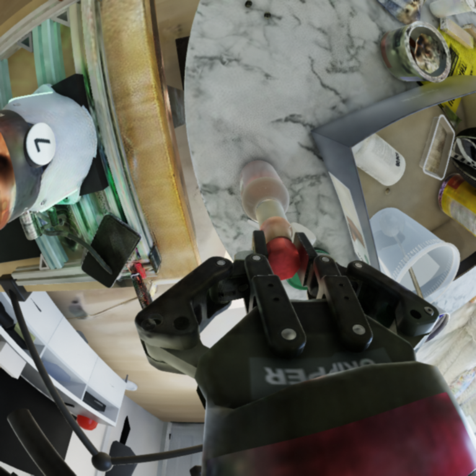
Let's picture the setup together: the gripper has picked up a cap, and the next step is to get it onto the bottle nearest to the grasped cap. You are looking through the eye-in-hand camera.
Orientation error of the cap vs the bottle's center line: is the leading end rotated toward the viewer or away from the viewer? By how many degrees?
Away, 5°
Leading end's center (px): [278, 253]
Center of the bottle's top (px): [280, 246]
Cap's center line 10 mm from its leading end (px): [281, 261]
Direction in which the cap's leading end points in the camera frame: [0.01, -0.44, 0.90]
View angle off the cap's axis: 31°
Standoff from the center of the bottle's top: 7.7 mm
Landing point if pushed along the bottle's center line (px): [277, 247]
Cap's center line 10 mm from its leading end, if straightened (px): [281, 262]
